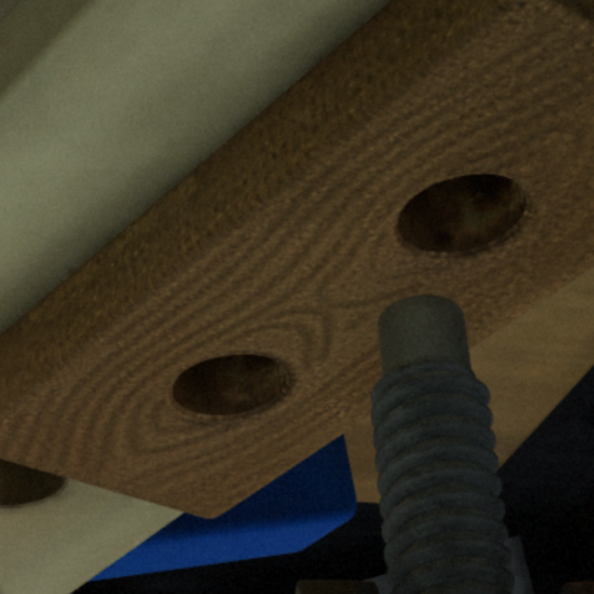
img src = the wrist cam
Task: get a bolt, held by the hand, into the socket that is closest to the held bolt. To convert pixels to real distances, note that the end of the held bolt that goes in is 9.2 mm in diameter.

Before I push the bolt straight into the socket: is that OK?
No. Swing the bolt's tail end 5° to the right, pivoting on its leading end. Move the bolt 6.4 mm to the right and 4.3 mm away from the viewer. Then guide it straight in.
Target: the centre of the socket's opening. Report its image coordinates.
[463, 217]
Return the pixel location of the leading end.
[420, 316]
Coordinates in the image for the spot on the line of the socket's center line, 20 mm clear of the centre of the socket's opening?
[504, 382]
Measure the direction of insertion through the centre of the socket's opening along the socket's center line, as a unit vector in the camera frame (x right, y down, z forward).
[-0.11, -0.84, 0.53]
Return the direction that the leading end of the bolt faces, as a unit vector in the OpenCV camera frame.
[-0.01, -0.85, 0.53]
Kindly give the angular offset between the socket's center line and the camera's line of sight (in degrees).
55°
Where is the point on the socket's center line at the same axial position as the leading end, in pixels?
[490, 323]
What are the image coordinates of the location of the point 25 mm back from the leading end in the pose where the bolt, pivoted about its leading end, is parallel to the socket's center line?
[472, 544]
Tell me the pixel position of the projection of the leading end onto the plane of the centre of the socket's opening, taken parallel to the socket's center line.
[395, 209]
